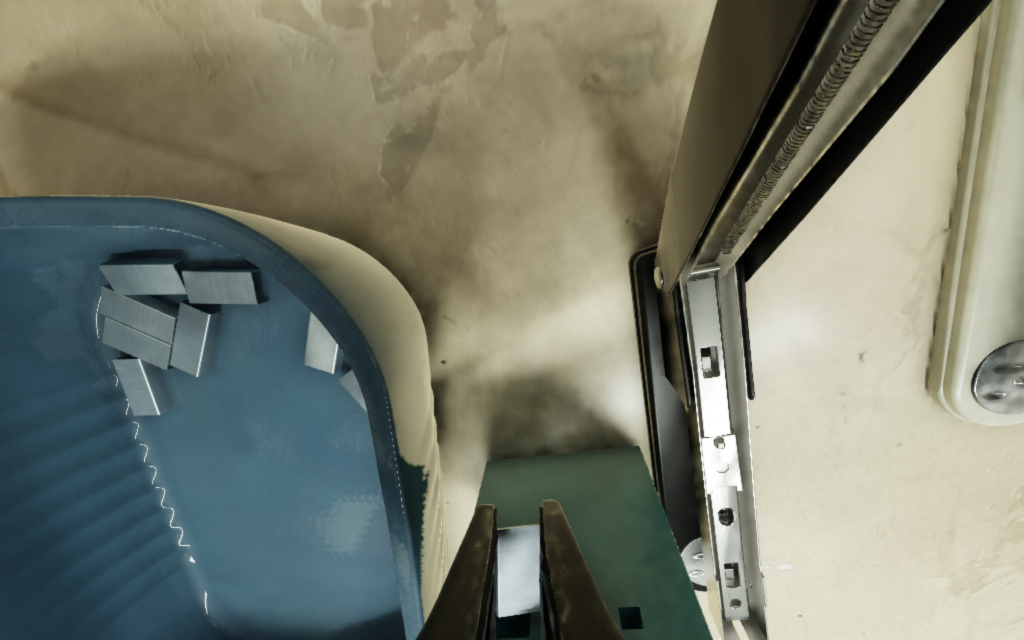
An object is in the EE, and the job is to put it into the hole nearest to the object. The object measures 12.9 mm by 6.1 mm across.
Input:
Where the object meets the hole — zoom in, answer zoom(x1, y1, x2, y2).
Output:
zoom(430, 470, 600, 640)
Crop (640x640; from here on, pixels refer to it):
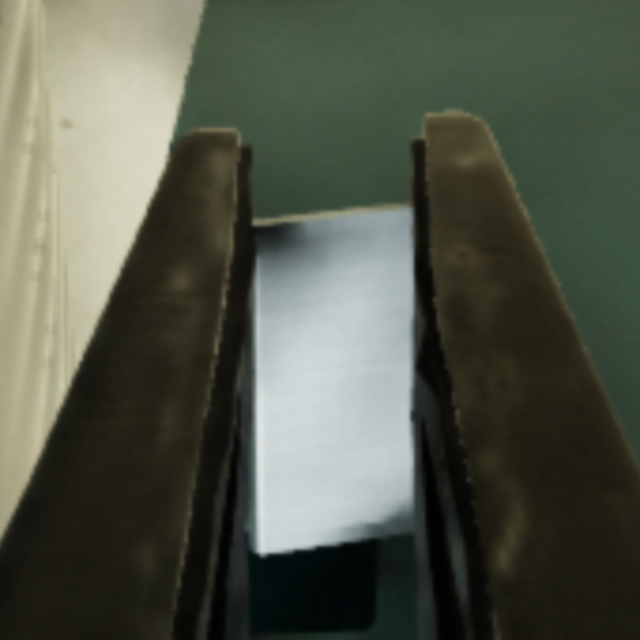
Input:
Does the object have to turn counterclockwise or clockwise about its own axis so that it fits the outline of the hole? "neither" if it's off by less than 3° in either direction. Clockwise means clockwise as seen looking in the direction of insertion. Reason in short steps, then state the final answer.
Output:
Across its leading end, its midline runs from [246, 512] to [428, 486]
Matched to the hole, that would run from [247, 491] to [430, 507]
So it's rolled about 14° counterclockwise
=> Clockwise
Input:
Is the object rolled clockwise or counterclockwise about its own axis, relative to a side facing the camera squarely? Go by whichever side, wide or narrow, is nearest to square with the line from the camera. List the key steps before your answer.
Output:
Across its leading end, its midline runs from [246, 512] to [428, 486]
Square to the camera, that would run from [246, 498] to [430, 500]
So it's rolled about 9° counterclockwise
=> Counterclockwise
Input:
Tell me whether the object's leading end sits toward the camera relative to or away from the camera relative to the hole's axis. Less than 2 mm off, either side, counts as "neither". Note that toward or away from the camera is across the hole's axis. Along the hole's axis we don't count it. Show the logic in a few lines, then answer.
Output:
Leading end at [338, 499], hole at [275, 575]
Gap along the axis ≈ 3.1 mm
Pushed straight in, it lands at [346, 532]
Its miss has a component of 14.1 px away from the camera
Scale that way ≈ 14.16 px/mm
Offset = 14.1 / 14.16 = 1.0 mm
=> neither
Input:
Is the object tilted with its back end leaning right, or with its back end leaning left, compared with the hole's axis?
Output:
Right
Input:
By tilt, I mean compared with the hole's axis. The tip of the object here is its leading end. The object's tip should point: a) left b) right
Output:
b
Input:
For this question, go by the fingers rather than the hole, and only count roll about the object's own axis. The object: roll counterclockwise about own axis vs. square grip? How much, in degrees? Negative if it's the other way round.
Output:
9
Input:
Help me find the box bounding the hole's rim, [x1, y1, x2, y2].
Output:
[166, 516, 379, 637]
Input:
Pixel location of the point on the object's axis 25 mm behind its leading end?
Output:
[337, 198]
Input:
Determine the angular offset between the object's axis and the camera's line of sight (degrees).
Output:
40°
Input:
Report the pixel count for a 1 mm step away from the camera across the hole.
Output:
14.4
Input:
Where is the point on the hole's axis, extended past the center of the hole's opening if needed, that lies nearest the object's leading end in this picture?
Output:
[267, 542]
